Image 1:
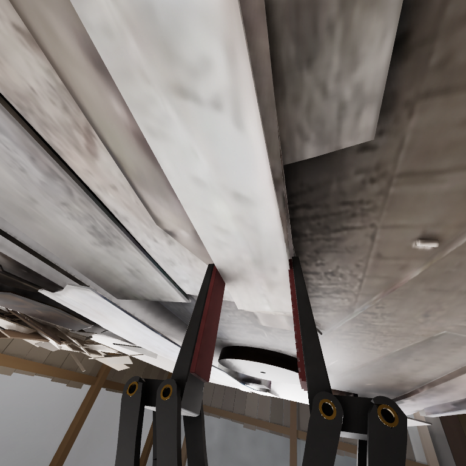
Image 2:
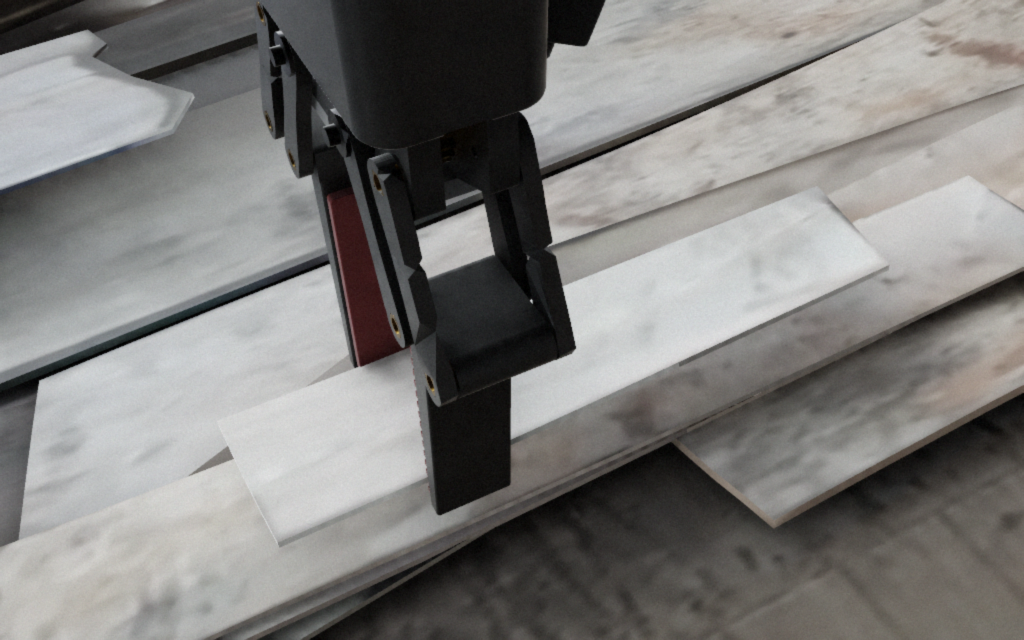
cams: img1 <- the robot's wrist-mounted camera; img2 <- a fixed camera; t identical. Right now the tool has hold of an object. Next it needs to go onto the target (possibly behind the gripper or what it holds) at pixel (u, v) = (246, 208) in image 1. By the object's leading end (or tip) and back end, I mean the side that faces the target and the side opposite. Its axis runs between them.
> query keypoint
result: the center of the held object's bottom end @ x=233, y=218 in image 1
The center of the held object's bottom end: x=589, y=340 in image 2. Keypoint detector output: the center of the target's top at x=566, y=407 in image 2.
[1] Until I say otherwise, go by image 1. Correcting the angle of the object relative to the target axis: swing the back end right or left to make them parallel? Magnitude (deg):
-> 1 deg right

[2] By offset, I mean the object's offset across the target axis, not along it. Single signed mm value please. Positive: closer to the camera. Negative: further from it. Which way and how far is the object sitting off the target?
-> 10

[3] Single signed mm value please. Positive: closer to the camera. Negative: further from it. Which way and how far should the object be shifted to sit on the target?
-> -10

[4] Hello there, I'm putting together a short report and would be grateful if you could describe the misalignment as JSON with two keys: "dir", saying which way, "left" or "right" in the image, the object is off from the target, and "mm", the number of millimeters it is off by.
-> {"dir": "left", "mm": 6}

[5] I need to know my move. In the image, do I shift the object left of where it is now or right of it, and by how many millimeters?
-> Right of it, 6 mm

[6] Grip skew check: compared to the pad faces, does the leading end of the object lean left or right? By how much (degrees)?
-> Can't tell exactly from this view: somewhere between 15 deg left and 22 deg right. I'd look again from closer, or from another side.

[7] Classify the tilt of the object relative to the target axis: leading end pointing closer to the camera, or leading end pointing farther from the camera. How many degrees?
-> 1 deg farther

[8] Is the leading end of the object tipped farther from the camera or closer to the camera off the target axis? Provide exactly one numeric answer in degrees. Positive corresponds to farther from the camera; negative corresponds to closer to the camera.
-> +1
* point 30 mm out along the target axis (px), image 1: x=238, y=242
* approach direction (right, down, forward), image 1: [0.20, -0.74, 0.64]
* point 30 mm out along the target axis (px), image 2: x=555, y=339
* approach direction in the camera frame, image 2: [0.13, 0.74, 0.66]
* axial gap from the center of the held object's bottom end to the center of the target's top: 22 mm
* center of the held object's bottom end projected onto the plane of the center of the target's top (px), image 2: x=595, y=390
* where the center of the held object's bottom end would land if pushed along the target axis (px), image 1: x=240, y=194

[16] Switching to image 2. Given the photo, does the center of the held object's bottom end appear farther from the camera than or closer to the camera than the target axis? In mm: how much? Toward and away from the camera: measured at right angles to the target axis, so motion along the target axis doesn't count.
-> 6 mm farther

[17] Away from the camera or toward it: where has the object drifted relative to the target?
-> Away from it
